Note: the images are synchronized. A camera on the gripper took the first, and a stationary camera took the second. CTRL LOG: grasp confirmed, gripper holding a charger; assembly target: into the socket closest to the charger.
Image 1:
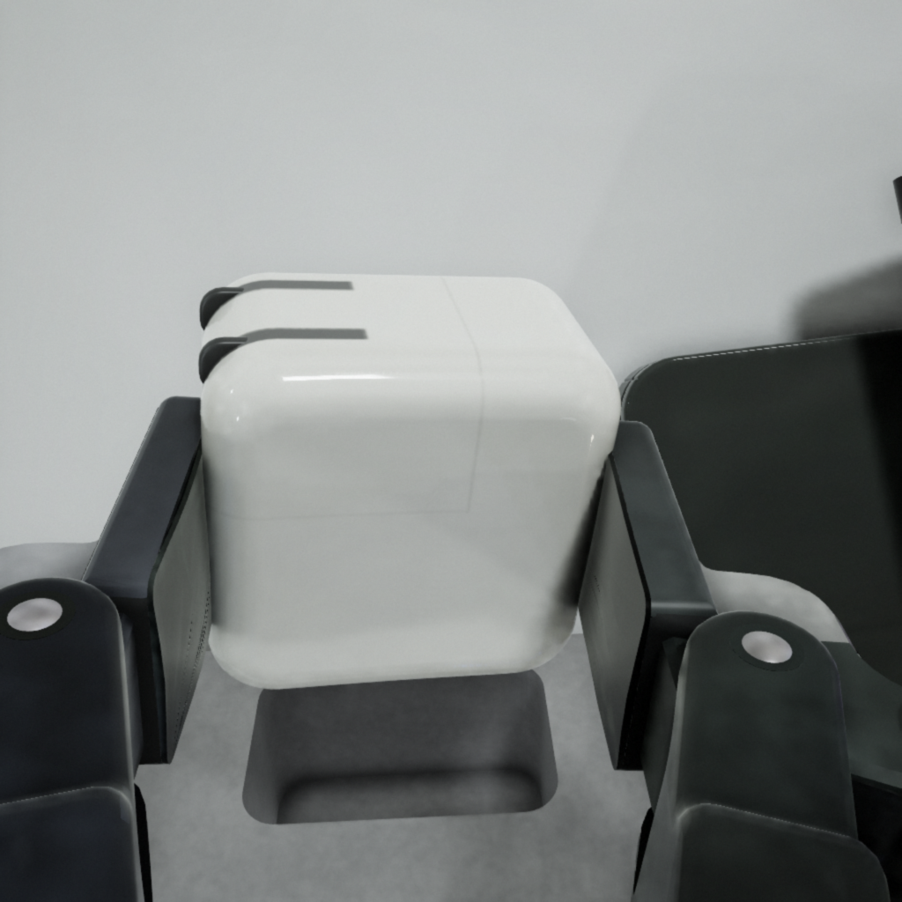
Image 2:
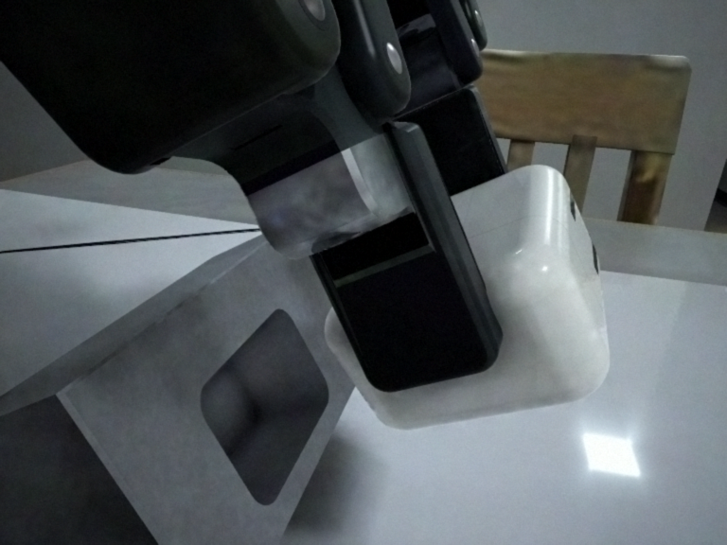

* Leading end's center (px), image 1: (383, 621)
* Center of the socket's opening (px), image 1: (400, 736)
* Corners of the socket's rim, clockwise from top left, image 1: (262, 673), (539, 660), (562, 810), (236, 826)
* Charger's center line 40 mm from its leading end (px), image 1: (407, 352)
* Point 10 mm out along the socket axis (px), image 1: (397, 690)
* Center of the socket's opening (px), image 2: (275, 395)
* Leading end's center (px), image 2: (374, 322)
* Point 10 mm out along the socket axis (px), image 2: (309, 384)
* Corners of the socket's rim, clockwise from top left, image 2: (282, 302), (333, 393), (265, 518), (191, 398)
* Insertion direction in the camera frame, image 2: [-0.86, 0.34, 0.37]
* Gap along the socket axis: 0.0322 m
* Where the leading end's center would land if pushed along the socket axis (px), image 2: (258, 363)
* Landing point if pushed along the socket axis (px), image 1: (397, 783)
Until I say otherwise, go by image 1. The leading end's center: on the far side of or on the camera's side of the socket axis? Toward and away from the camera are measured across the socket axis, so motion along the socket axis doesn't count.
Camera's side
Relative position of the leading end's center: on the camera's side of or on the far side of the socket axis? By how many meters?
Camera's side, 0.0090 m
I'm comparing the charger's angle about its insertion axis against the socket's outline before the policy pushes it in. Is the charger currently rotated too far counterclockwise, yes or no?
Yes.
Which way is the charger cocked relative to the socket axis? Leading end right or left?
Left
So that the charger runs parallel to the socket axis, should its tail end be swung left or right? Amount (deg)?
Left, 7.7°
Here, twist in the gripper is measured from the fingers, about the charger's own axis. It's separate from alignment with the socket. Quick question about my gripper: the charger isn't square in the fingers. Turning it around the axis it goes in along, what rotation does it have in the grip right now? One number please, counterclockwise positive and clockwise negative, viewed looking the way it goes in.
10.0°
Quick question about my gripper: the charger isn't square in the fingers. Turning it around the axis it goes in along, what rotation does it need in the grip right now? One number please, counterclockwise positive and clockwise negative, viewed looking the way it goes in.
-10.0°
